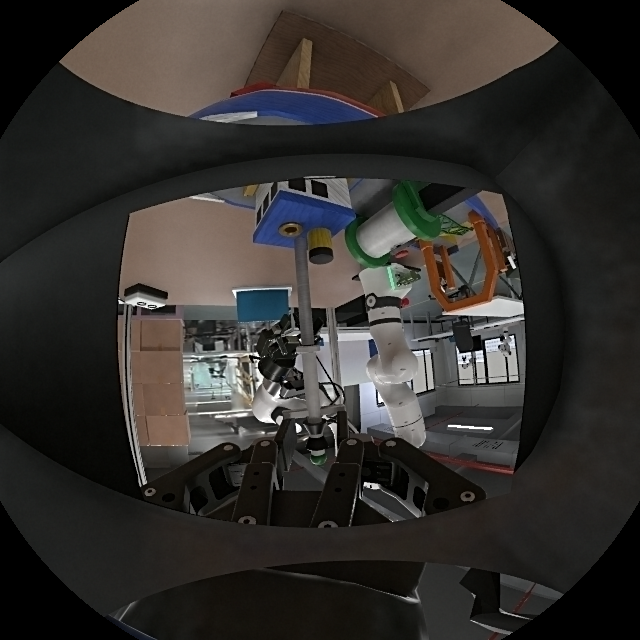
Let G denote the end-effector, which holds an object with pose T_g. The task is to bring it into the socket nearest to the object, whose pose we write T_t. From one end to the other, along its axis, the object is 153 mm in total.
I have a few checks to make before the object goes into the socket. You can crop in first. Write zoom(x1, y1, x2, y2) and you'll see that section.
zoom(250, 180, 350, 280)
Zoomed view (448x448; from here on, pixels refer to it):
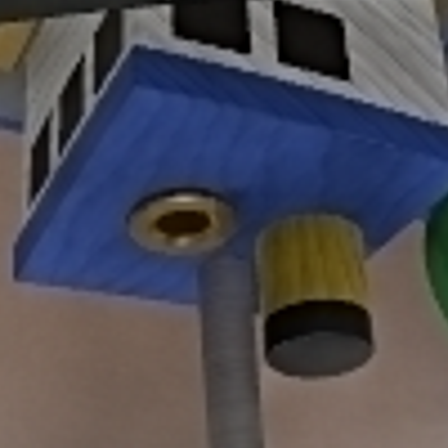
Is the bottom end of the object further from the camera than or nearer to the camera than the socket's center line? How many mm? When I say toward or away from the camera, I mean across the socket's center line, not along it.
0 mm
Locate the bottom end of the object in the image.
[222, 256]
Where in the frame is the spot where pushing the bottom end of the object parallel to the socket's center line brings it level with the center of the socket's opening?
[220, 226]
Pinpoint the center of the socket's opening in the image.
[183, 228]
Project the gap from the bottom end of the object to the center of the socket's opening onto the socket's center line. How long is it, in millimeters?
5 mm
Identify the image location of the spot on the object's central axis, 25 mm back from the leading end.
[233, 415]
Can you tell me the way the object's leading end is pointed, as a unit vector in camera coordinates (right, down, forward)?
[-0.09, -0.99, 0.08]
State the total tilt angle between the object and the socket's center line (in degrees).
6 deg
